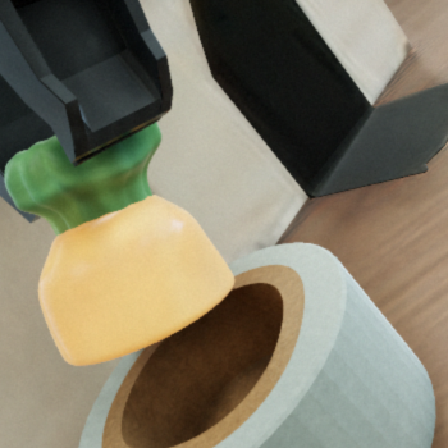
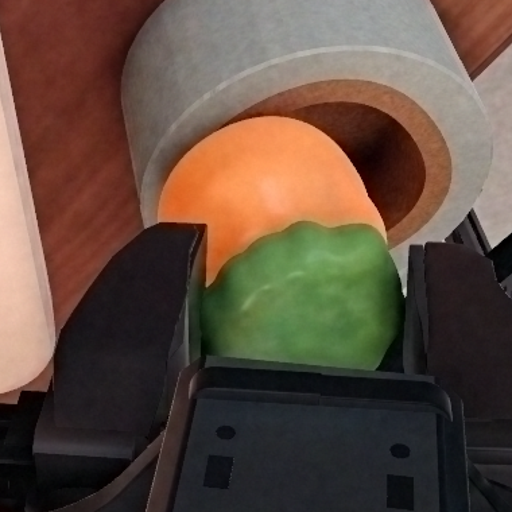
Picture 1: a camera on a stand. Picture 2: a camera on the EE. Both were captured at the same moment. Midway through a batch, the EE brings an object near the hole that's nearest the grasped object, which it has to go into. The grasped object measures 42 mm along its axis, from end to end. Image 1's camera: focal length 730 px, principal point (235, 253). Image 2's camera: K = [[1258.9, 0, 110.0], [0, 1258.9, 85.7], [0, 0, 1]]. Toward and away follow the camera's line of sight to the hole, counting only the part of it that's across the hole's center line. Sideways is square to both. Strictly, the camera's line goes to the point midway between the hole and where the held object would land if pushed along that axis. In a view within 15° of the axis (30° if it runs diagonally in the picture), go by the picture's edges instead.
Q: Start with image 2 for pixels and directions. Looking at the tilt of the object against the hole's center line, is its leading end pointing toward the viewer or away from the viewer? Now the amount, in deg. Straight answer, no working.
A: 20.7° away
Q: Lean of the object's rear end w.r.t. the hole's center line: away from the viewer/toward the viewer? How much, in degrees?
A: 20.7° toward
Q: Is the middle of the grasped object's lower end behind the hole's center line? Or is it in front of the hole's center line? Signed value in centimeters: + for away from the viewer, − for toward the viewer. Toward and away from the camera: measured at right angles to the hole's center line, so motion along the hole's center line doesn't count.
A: -0.6
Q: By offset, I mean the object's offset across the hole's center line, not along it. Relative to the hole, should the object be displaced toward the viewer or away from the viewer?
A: Away from the viewer
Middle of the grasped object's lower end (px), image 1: (154, 321)
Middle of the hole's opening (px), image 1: (201, 362)
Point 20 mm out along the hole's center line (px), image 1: (134, 294)
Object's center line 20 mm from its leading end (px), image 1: (112, 234)
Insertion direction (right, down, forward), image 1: [0.61, 0.69, 0.38]
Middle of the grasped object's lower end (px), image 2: (264, 214)
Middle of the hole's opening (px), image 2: (317, 186)
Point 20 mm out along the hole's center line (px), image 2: (344, 267)
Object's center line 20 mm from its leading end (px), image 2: (284, 267)
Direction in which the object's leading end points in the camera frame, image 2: [-0.04, -0.34, 0.94]
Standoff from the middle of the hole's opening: 0.8 cm
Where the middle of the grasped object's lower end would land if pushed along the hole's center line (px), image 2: (255, 182)
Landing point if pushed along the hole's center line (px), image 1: (179, 346)
